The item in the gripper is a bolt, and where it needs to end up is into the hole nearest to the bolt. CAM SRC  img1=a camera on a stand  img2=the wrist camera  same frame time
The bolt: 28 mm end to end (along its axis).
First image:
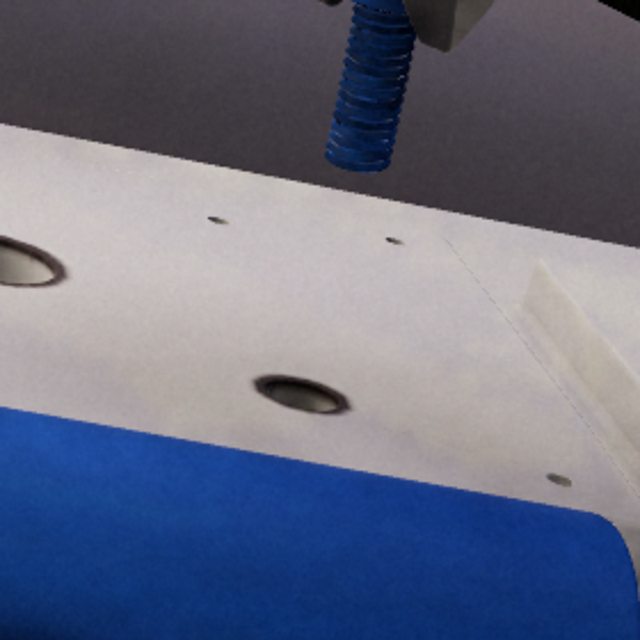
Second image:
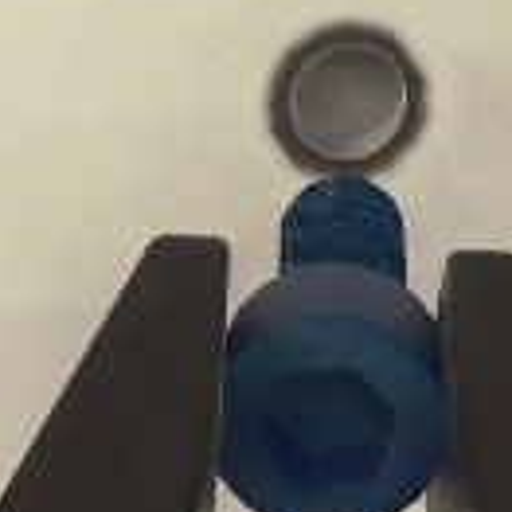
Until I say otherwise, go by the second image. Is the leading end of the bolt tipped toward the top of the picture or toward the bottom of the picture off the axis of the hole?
Up
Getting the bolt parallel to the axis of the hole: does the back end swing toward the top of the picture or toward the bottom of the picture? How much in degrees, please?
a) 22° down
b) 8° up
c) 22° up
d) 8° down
b
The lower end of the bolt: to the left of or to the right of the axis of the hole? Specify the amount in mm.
0.2 mm left
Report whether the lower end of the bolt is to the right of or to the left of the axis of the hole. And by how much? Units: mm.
0.2 mm left
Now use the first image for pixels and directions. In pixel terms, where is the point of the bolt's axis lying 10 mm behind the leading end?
[372, 80]
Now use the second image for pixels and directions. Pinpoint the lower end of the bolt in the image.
[342, 231]
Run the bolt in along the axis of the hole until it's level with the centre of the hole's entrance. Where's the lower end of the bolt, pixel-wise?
[344, 140]
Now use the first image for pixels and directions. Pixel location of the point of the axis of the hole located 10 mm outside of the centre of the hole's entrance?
[323, 319]
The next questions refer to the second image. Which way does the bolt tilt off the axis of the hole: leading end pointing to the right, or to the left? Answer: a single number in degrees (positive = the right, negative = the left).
1
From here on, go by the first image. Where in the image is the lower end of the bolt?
[356, 160]
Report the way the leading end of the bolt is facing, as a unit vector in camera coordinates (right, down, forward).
[-0.13, 0.87, 0.48]
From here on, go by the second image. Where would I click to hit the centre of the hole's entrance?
[347, 103]
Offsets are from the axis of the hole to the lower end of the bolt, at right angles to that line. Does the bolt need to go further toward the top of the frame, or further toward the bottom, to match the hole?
Further toward the top
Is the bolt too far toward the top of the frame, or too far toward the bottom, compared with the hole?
Too far toward the bottom
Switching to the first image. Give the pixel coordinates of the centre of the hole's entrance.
[302, 394]
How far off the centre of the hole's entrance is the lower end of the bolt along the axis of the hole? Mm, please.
30.7 mm
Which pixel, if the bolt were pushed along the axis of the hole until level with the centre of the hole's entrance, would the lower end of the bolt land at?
[290, 398]
